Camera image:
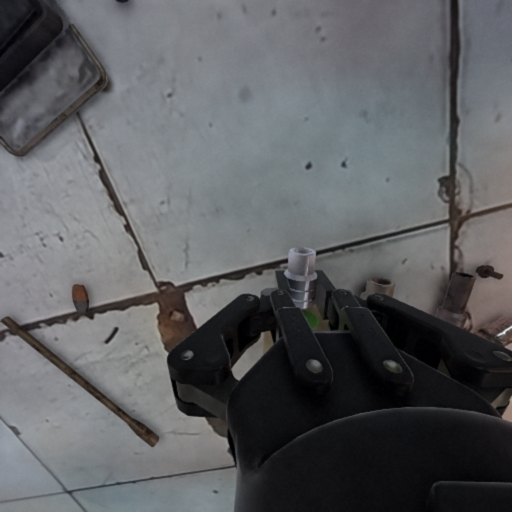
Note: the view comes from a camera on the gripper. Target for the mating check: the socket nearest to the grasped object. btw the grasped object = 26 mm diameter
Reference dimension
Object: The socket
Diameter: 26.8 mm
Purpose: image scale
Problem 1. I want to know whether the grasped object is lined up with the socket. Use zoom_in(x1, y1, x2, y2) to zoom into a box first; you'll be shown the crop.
zoom_in(260, 240, 390, 370)
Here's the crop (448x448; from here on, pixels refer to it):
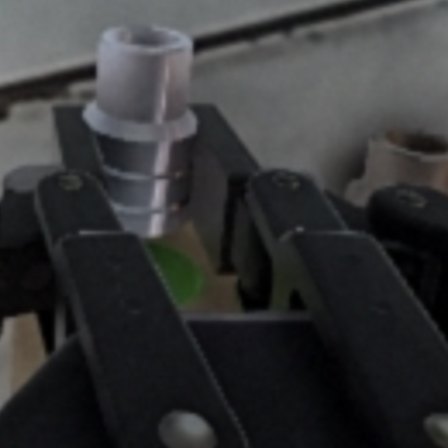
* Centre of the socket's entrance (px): [145, 271]
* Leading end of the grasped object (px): [133, 208]
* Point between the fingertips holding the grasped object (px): [130, 141]
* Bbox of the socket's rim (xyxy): [90, 241, 201, 306]
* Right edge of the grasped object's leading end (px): [190, 215]
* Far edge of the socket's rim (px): [146, 242]
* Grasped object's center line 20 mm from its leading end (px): [138, 130]
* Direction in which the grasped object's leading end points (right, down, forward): [0.00, 0.95, 0.31]
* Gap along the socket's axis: 19.4 mm
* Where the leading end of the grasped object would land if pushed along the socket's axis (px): [127, 279]
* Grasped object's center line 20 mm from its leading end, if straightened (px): [139, 130]

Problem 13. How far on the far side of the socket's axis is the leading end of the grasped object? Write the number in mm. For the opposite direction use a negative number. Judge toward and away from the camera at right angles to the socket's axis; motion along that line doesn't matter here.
-4.2

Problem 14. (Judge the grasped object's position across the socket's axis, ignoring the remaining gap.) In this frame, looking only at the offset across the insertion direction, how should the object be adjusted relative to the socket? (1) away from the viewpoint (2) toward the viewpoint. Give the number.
1

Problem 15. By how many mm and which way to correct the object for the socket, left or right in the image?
3.9 mm right

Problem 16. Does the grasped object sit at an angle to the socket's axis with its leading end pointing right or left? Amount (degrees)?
0.3° right
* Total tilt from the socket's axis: 0.4°
